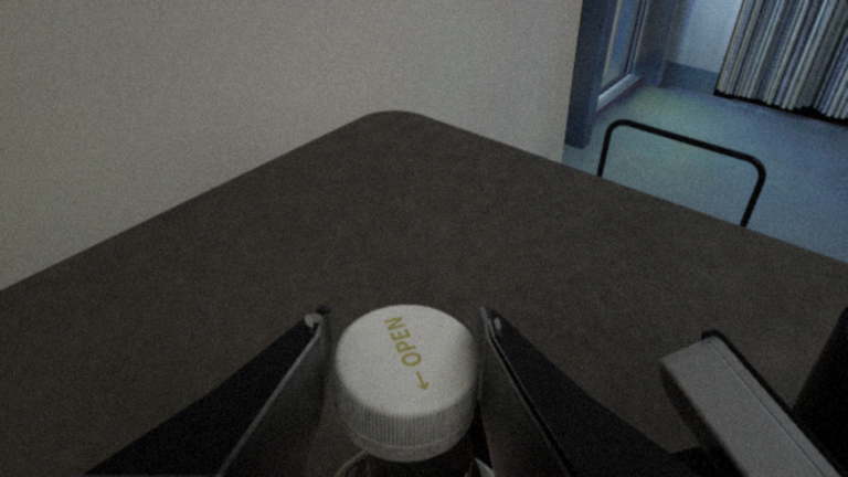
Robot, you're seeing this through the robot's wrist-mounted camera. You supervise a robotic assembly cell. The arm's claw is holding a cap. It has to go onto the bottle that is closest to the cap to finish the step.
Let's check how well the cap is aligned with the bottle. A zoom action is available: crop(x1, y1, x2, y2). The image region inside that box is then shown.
crop(260, 257, 480, 477)
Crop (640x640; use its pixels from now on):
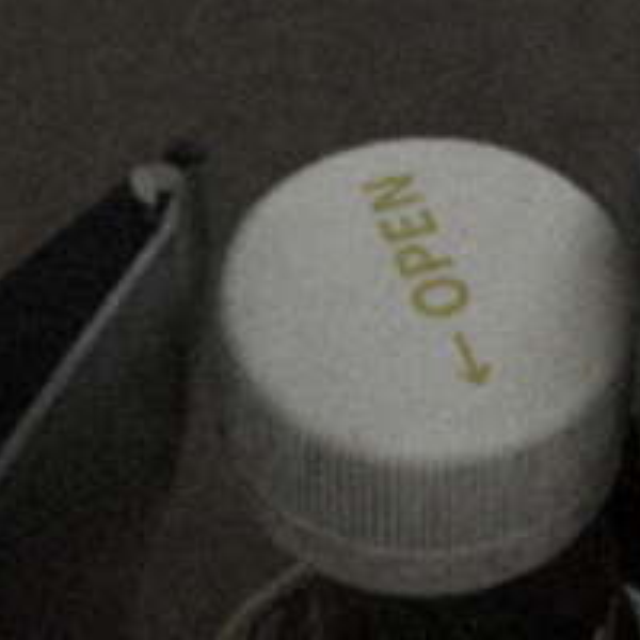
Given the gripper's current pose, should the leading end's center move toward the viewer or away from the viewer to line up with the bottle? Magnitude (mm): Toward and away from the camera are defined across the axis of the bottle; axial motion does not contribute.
2 mm toward
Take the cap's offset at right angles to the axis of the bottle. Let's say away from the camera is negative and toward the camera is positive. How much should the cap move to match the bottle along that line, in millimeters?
+2 mm
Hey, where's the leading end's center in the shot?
(425, 416)
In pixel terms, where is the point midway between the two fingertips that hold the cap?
(427, 211)
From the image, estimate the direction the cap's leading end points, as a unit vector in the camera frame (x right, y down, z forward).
[-0.02, 0.80, 0.60]
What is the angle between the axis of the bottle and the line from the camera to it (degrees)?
33.5
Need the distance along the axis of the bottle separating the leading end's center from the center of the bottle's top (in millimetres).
15
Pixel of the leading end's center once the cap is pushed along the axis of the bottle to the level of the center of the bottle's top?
(423, 533)
